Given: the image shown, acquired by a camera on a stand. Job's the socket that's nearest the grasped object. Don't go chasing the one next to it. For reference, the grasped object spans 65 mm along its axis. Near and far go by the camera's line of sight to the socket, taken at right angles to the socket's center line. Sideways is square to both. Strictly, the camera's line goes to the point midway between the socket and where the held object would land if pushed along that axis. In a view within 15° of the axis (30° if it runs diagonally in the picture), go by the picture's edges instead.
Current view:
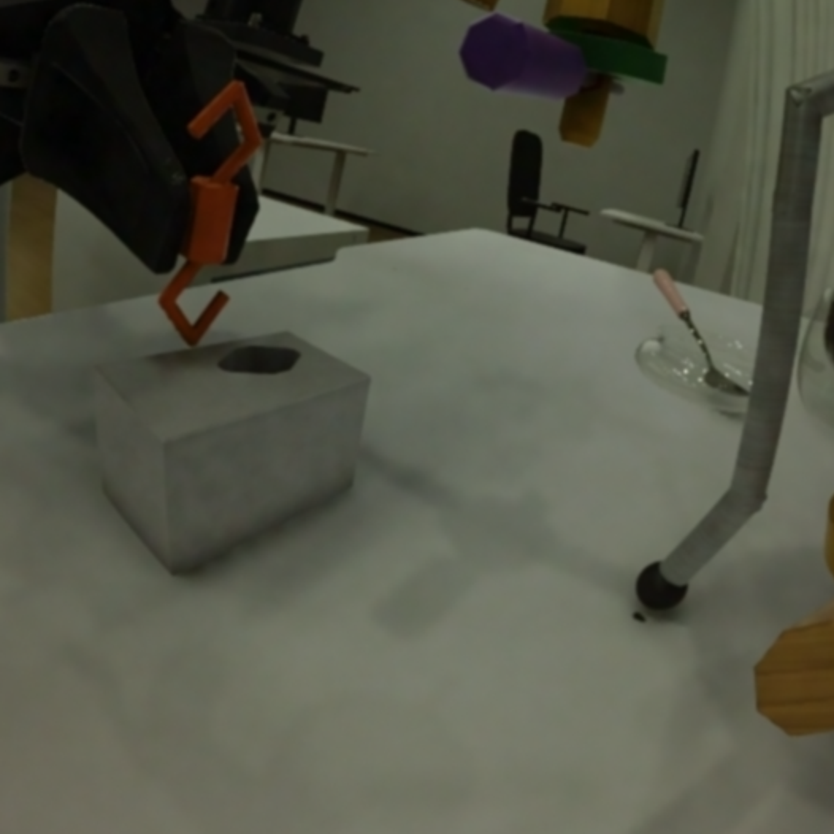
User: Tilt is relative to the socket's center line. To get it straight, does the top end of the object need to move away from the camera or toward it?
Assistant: Away

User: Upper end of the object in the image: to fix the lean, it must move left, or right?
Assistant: left

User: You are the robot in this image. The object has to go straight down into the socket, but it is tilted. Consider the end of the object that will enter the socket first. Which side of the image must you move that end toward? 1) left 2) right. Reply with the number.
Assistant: 2

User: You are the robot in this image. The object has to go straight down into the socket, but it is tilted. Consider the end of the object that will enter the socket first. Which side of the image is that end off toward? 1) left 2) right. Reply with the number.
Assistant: 1

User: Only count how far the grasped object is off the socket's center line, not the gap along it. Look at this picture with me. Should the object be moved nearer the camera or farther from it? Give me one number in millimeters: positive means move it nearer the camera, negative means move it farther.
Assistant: -1.9 mm

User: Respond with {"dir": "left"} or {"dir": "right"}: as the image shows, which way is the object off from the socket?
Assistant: {"dir": "left"}

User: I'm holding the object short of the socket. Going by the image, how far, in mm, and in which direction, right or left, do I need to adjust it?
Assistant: 18.6 mm, right

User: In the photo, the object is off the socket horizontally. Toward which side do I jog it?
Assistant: The right side
